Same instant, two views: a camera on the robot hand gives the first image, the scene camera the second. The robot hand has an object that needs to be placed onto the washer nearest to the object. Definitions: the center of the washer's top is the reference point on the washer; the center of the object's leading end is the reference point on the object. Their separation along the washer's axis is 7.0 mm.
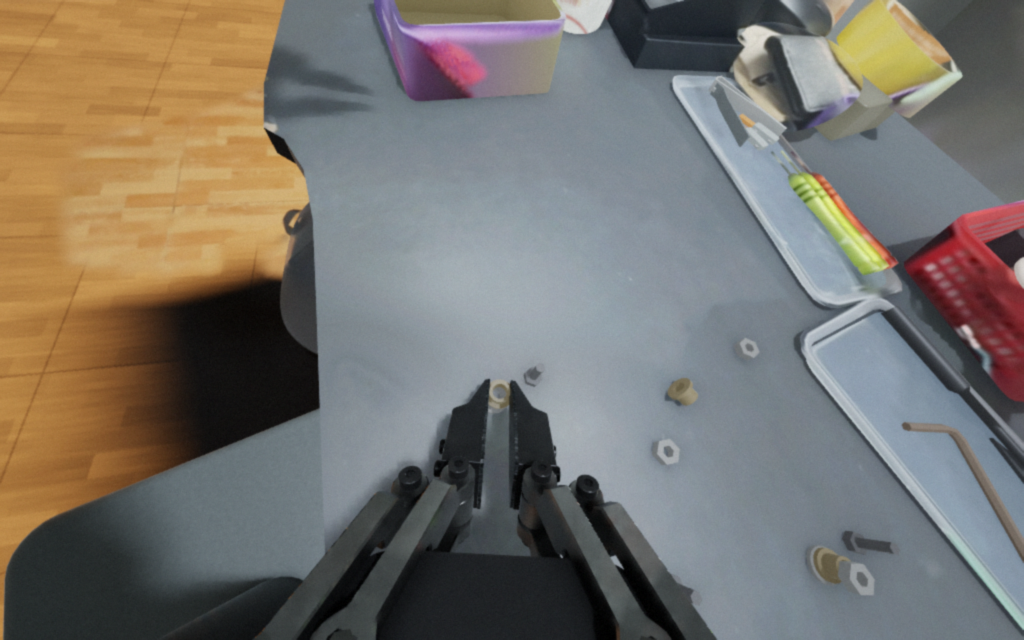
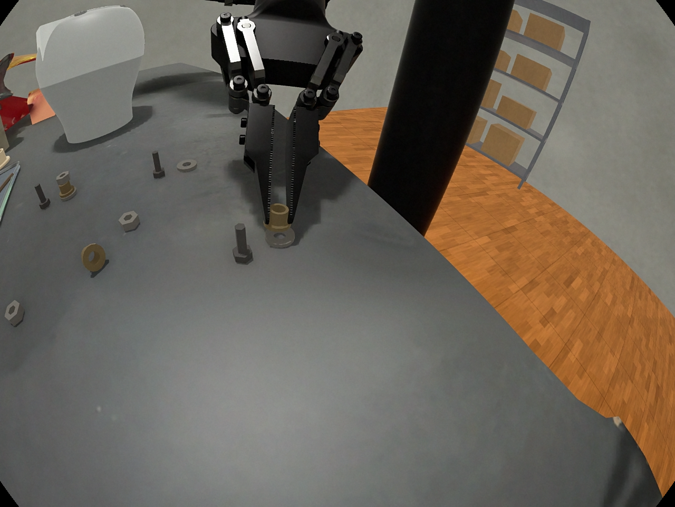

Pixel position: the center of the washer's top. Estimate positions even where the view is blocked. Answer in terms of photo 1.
(494, 396)

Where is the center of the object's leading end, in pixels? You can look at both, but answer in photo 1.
(499, 394)

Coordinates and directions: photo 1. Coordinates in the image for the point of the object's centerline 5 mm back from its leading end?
(499, 392)

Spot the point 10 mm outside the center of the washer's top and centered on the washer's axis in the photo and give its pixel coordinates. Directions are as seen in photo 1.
(496, 392)

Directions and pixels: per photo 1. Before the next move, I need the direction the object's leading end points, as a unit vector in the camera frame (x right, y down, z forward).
[-0.08, 0.36, 0.93]

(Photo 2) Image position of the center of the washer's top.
(279, 234)

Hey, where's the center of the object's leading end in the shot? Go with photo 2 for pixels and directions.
(277, 223)

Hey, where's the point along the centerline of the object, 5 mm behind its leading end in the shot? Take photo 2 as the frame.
(278, 215)

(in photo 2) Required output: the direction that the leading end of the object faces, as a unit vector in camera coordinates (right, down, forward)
[-0.22, 0.75, 0.62]

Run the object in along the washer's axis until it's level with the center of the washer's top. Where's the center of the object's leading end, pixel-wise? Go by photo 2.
(276, 234)

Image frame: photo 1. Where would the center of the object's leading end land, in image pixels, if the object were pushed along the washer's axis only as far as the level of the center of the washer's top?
(497, 397)

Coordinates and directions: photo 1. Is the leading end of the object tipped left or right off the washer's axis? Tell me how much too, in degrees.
4 deg right

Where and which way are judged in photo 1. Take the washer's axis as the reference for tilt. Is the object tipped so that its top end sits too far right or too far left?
left

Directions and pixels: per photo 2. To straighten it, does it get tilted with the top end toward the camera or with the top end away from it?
Top toward

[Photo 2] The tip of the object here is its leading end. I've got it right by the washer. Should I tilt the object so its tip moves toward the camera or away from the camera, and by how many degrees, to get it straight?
Tip away from the camera, 5°
